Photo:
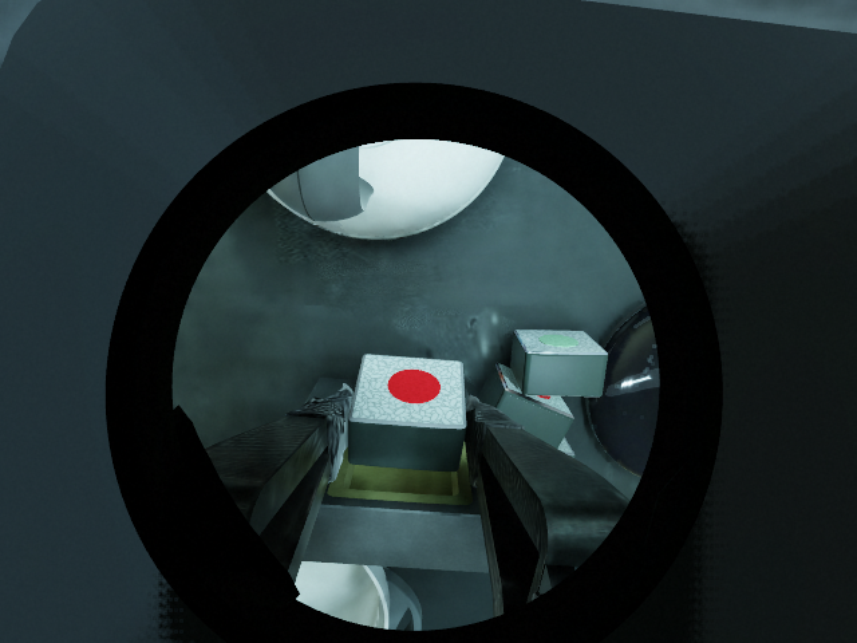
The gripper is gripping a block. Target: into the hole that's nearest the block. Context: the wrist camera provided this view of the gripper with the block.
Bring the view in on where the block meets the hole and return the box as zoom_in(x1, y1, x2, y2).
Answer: zoom_in(300, 350, 510, 560)
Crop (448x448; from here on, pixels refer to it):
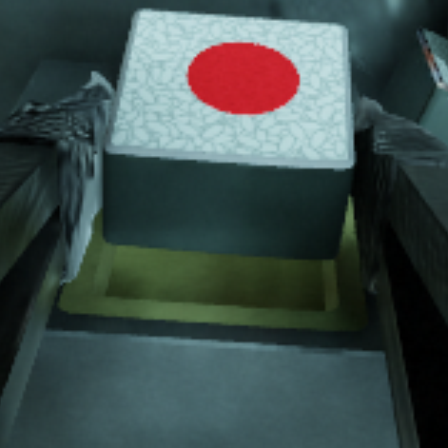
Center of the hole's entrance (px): (222, 235)
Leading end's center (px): (227, 177)
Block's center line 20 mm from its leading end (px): (237, 85)
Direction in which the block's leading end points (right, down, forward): [-0.10, 0.87, 0.48]

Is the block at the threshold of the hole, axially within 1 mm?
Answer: No
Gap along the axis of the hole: 12.7 mm
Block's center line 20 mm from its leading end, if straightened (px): (236, 71)
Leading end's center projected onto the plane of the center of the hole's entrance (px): (222, 240)
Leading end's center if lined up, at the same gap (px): (227, 172)

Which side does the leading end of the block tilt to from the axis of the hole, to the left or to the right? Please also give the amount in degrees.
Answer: Left, 1 deg

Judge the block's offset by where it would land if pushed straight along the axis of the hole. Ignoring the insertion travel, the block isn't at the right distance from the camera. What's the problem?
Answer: It's too close to the camera.

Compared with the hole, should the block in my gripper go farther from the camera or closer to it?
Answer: It should go farther from the camera.

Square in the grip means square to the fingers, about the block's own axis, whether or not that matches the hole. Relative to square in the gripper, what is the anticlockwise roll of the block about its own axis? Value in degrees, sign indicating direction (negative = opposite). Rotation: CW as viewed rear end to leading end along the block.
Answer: 0

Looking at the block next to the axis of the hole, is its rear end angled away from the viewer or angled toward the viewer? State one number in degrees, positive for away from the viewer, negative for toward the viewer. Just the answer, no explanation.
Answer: -14

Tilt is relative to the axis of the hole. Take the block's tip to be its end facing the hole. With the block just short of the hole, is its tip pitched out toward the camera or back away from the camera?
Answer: Back away from the camera
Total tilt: 14 deg
